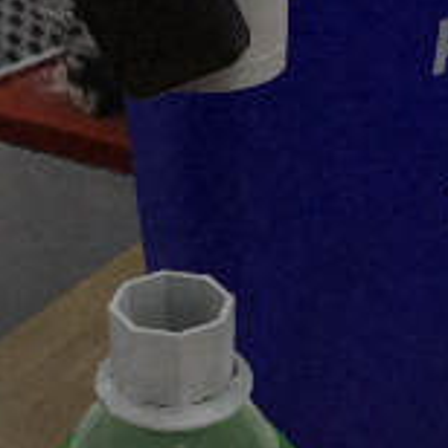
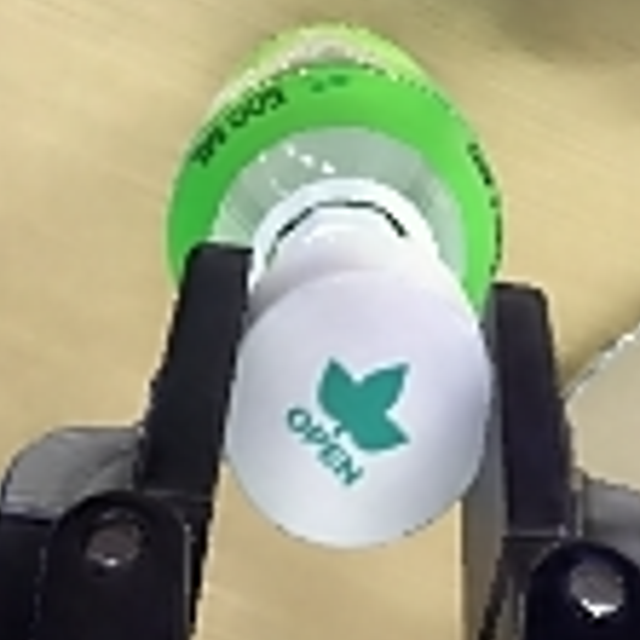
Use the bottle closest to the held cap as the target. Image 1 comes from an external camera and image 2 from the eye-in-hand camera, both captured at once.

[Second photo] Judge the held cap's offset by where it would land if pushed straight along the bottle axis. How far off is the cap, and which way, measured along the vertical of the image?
6 mm toward the top
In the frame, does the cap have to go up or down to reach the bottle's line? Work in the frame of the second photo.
It has to go down in the frame.
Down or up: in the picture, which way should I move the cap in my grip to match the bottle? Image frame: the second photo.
down
